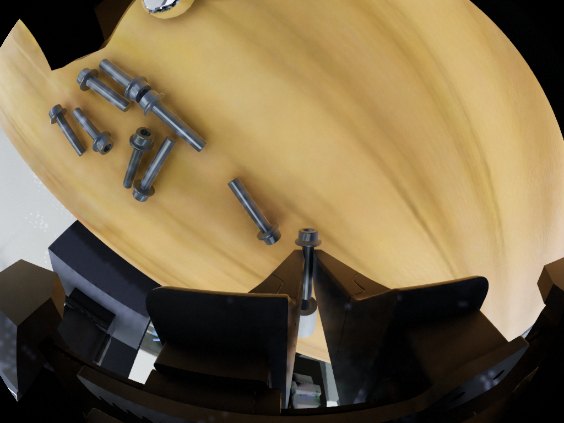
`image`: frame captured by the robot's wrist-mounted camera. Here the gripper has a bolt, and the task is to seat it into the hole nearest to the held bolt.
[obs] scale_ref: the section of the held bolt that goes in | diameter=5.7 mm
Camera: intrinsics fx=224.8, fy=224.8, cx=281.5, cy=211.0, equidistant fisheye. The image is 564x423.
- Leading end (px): [305, 297]
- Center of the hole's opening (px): [304, 305]
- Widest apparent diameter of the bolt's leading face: 11 px
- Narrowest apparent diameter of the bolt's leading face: 6 px
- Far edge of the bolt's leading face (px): [305, 294]
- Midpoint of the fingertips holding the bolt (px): [305, 259]
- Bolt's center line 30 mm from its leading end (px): [308, 243]
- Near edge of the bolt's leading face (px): [305, 300]
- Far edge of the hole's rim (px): [304, 299]
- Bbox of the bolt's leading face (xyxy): [300, 294, 311, 300]
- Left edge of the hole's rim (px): [297, 304]
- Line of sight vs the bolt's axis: 58°
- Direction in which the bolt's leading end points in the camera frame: [0.00, 0.99, 0.17]
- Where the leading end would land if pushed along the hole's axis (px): [305, 302]
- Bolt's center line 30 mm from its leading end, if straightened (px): [307, 255]
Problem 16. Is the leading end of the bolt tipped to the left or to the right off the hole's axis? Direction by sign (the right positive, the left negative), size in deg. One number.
-1
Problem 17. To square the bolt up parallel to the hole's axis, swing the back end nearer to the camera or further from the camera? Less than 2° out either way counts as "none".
Nearer
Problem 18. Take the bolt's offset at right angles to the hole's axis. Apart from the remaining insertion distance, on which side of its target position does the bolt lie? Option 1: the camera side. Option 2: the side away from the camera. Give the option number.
2
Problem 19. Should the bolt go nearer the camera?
Yes
